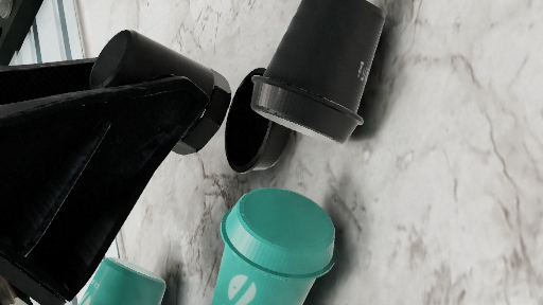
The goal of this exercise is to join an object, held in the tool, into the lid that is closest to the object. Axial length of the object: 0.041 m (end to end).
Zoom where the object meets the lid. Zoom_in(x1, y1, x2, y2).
zoom_in(30, 0, 320, 290)
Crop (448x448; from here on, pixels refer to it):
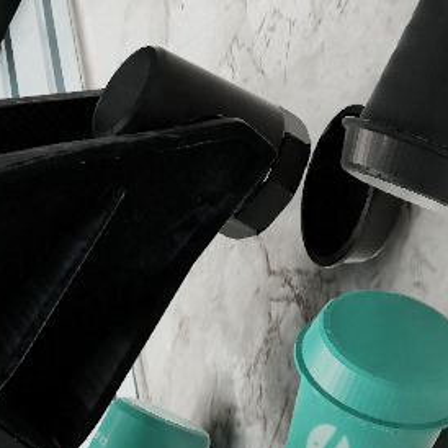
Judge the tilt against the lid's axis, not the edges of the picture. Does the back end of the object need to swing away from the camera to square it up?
Yes
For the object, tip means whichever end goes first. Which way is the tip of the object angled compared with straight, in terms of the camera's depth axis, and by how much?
Away from the camera, 3°
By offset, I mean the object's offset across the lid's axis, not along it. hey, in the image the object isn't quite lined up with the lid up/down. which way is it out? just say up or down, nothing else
down
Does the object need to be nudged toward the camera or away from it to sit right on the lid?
Toward it
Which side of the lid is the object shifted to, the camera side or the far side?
The far side, 18.3 mm.
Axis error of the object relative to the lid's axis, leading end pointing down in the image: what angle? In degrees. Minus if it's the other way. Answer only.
16
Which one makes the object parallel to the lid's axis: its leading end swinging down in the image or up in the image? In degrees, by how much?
Up, 16°
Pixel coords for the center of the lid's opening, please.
(337, 184)
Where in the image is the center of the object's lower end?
(269, 180)
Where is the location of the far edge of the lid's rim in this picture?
(307, 177)
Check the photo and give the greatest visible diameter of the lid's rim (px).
145 px
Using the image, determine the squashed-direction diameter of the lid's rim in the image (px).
62 px
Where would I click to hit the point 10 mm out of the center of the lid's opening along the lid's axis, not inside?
(296, 174)
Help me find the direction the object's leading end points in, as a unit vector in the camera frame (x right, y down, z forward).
[0.76, 0.46, 0.47]
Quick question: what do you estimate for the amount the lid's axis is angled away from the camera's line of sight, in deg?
65°
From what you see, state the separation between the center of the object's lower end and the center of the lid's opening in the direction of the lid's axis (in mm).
8.1 mm
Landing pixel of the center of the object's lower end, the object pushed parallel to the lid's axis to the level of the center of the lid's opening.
(300, 188)
